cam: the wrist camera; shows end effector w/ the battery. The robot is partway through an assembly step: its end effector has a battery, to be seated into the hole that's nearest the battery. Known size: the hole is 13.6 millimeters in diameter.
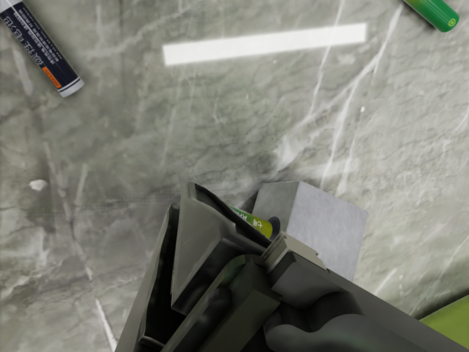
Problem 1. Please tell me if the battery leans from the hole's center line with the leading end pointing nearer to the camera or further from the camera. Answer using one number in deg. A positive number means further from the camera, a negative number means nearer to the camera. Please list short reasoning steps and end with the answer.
Leading end at (265, 232)
10 mm back along its center line: (249, 225)
If it were straight, that would be at (248, 225)
The difference has a component of 1.5 px nearer to the camera
At about 1.08 px/mm, that's 1.5 / 1.08 = 1.4 mm
Its tail end leans asin(1.4 / 10) = 8° that way, so its leading end points further from the camera
Final answer: 8
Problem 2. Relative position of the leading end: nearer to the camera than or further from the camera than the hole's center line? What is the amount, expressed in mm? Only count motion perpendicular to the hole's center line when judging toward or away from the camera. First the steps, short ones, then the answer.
Leading end at (265, 232), hole at (271, 230)
Gap along the axis ≈ 2.7 mm
Pushed straight in, it lands at (269, 233)
Its miss has a component of 0.1 px further from the camera
Scale that way ≈ 1.16 px/mm
Offset = 0.1 / 1.16 = 0.1 mm
Final answer: Further, 0.1 mm
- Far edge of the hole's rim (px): (264, 227)
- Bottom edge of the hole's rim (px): (266, 243)
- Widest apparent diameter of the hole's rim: 29 px
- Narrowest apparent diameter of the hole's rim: 16 px
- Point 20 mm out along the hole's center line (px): (236, 217)
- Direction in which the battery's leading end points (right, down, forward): [0.76, 0.37, 0.54]
